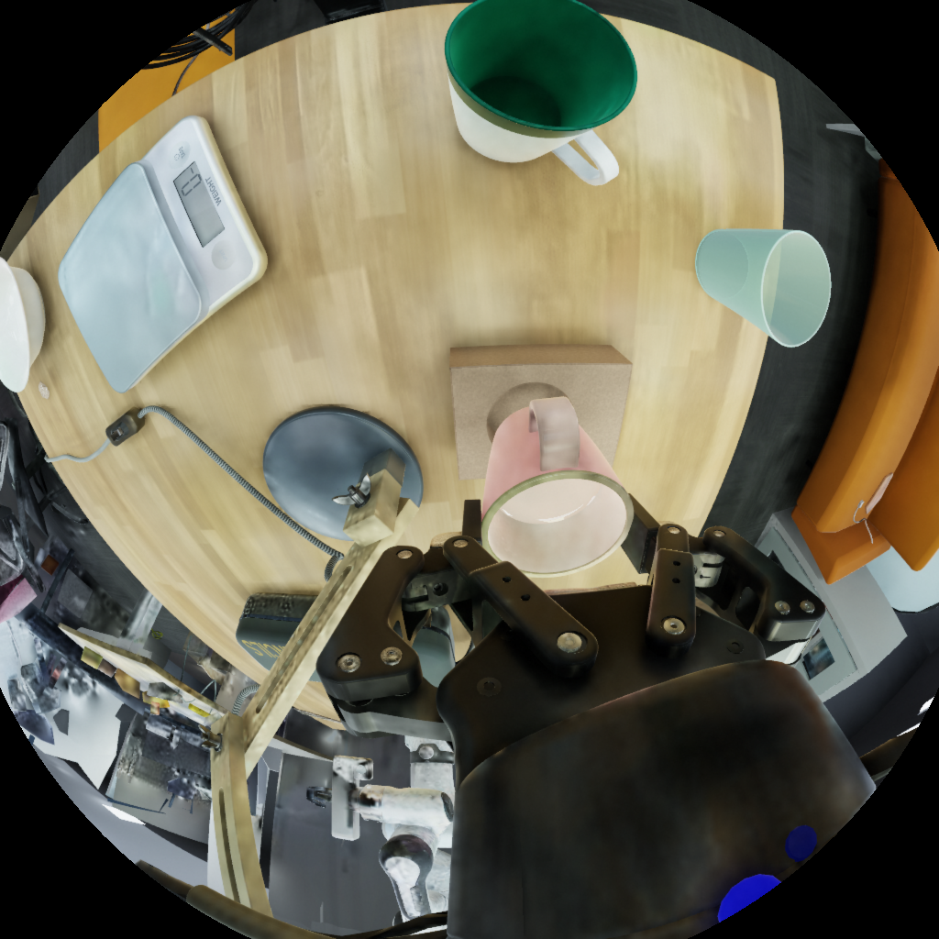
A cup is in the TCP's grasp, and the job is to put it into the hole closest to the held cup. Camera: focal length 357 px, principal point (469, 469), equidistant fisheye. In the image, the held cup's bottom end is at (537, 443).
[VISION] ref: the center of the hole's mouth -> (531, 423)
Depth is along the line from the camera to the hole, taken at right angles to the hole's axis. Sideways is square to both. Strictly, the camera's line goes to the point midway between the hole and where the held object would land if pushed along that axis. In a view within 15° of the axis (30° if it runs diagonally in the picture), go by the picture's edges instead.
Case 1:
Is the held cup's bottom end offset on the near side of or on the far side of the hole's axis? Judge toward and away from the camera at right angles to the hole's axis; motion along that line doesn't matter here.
Near side
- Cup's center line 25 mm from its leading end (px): (544, 471)
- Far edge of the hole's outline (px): (543, 457)
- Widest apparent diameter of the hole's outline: 90 px
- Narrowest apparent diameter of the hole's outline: 76 px
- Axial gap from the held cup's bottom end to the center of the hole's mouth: 40.1 mm
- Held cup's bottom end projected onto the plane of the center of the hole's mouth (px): (525, 409)
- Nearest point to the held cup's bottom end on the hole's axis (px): (544, 458)
